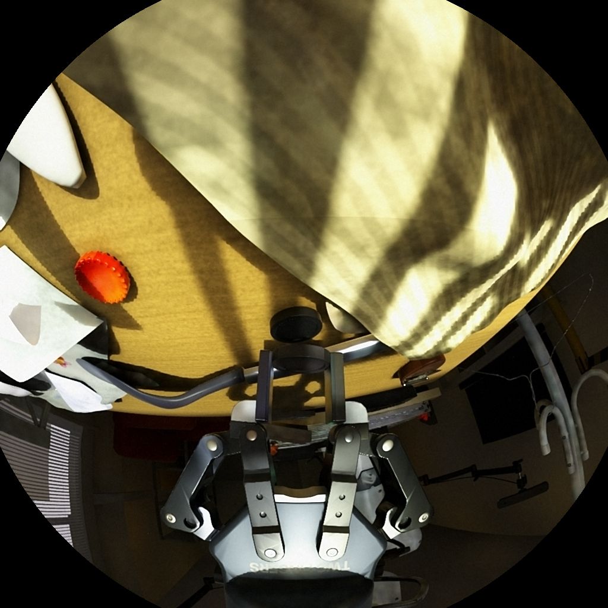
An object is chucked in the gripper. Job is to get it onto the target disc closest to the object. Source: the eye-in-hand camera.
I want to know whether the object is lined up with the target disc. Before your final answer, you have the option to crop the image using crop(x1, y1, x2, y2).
crop(230, 290, 340, 400)
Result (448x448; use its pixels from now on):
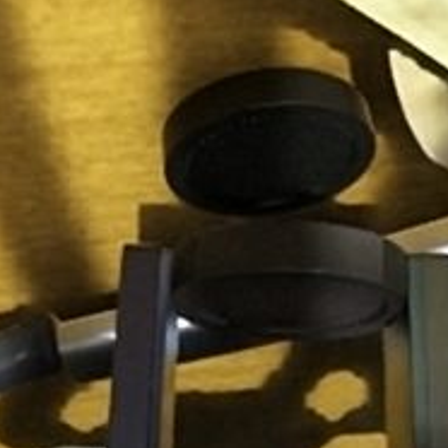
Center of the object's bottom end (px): (290, 263)
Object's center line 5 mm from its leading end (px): (289, 299)
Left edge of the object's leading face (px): (171, 263)
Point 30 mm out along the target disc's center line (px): (303, 355)
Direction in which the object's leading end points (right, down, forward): [0.01, -0.85, 0.53]
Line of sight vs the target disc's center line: 59 degrees
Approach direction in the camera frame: [-0.16, -0.78, 0.60]
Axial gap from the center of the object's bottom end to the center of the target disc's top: 19 mm
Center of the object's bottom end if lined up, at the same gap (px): (291, 281)
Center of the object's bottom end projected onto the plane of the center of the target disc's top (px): (269, 145)
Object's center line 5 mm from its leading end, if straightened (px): (295, 297)
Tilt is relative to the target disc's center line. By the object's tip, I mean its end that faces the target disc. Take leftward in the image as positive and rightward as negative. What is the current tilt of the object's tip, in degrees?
-10°
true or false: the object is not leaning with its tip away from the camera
true
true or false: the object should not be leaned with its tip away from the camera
false
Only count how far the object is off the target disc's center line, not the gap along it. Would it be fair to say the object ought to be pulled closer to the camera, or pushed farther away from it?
pushed
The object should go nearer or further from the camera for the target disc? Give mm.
Further, 6 mm.
